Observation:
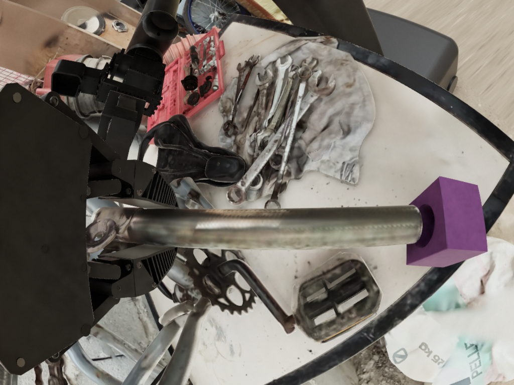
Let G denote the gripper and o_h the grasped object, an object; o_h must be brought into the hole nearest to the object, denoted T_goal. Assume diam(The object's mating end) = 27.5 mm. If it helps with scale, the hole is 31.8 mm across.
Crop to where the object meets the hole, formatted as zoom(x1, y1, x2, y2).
zoom(240, 110, 460, 330)
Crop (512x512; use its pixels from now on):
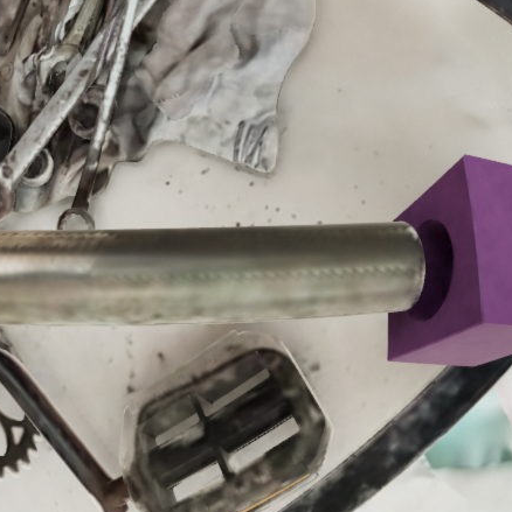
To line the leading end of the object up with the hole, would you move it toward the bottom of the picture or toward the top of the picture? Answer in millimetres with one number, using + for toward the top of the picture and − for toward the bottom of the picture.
0
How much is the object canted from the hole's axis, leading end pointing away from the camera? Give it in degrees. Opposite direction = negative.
2
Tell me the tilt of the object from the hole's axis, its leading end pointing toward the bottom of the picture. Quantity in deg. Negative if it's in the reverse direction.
-9
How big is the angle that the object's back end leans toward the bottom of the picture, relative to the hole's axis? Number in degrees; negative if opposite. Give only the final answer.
9
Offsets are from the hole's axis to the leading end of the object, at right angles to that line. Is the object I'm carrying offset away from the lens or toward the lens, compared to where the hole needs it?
It's offset away from the lens.
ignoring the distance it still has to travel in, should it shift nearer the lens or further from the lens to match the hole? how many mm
nearer the lens, 2 mm
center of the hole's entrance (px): (425, 270)
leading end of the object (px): (403, 266)
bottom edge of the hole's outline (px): (417, 321)
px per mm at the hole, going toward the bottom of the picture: 3.3
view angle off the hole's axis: 58 degrees
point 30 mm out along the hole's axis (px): (343, 259)
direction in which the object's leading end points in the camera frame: [0.99, -0.02, -0.12]
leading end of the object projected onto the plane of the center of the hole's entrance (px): (423, 268)
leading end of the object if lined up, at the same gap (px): (405, 267)
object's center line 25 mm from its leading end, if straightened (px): (333, 256)
